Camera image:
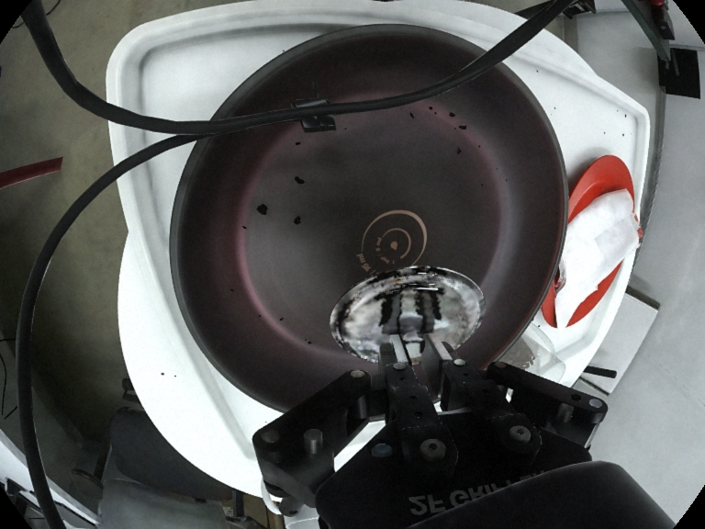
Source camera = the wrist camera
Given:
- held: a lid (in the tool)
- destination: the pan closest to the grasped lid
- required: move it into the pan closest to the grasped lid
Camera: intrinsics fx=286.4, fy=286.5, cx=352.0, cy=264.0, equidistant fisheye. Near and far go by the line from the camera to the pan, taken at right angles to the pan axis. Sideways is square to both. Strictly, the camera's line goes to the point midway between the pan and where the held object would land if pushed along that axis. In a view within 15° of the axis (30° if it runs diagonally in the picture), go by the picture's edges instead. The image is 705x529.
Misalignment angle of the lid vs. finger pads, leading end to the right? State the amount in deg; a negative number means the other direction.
0

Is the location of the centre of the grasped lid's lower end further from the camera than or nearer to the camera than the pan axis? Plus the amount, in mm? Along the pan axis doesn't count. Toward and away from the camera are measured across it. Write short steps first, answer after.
Leading end at (408, 324), pan at (422, 277)
Gap along the axis ≈ 19.6 mm
Pushed straight in, it lands at (397, 307)
Its miss has a component of 6.7 px further from the camera
Scale that way ≈ 1.15 px/mm
Offset = 6.7 / 1.15 = 5.8 mm
Answer: further, 5.8 mm

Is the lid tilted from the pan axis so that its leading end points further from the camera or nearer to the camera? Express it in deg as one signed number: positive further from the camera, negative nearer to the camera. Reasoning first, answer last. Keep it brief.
Leading end at (408, 324)
10 mm back along its center line: (410, 337)
If it were straight, that would be at (415, 334)
The difference has a component of 0.7 px further from the camera
At about 1.14 px/mm, that's 0.7 / 1.14 = 0.6 mm
Its back end leans asin(0.6 / 10) = 3° that way, so its leading end points nearer to the camera
Answer: -3

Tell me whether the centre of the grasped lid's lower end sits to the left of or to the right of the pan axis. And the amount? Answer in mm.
left, 25.6 mm

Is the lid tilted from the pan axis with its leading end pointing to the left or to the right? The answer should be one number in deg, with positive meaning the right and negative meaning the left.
+22

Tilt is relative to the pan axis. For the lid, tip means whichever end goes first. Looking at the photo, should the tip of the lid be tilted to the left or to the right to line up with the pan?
To the left.

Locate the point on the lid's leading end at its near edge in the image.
(362, 279)

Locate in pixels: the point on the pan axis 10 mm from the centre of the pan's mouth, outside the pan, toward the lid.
(429, 284)

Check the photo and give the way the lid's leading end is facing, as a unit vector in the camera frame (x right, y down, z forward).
[0.01, -0.66, 0.75]

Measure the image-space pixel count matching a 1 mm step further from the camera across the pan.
1.2
